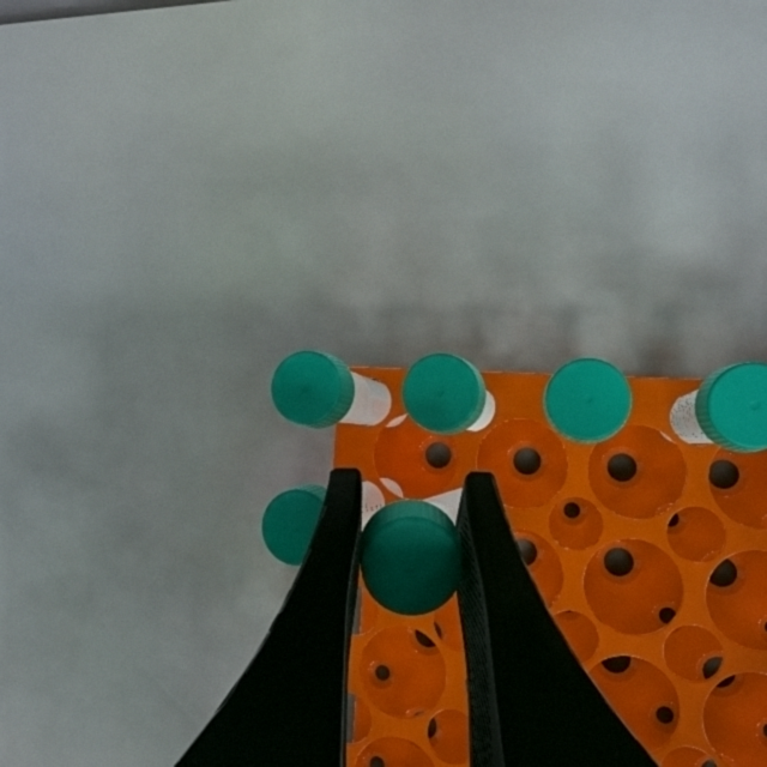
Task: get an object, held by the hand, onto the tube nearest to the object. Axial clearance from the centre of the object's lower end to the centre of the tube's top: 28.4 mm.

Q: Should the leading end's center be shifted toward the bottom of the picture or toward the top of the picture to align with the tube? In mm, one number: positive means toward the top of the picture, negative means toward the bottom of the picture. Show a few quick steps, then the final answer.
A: Leading end at [410, 548], tube at [432, 532]
Gap along the axis ≈ 28.4 mm
Pushed straight on, it lands at [433, 532]
Its miss has a component of 0.5 px toward the bottom of the picture
Scale that way ≈ 4.07 px/mm
Offset = 0.5 / 4.07 = 0.1 mm
Answer: +0.1
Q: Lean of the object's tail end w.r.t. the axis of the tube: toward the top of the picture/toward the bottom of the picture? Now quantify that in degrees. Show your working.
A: Leading end at [410, 548]
10 mm back along its center line: [411, 565]
If it were straight, that would be at [399, 556]
The difference has a component of 9.0 px toward the bottom of the picture
At about 5.22 px/mm, that's 9.0 / 5.22 = 1.7 mm
Its tail end leans asin(1.7 / 10) = 10° that way, so its leading end points toward the top of the picture
Answer: Down, 10 degrees
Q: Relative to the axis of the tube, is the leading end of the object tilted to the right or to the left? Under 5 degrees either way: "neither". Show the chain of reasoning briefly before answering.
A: Leading end at [410, 548]
10 mm back along its center line: [411, 565]
If it were straight, that would be at [399, 556]
The difference has a component of 11.7 px to the right
At about 5.01 px/mm, that's 11.7 / 5.01 = 2.3 mm
Its tail end leans asin(2.3 / 10) = 13° that way, so its leading end points to the left
Answer: Left
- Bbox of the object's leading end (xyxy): [359, 498, 460, 598]
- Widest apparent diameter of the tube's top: 68 px
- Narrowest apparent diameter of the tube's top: 64 px
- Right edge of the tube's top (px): [465, 533]
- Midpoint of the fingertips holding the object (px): [410, 491]
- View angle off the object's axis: 18 degrees
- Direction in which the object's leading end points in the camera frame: [0.01, -0.08, 1.00]
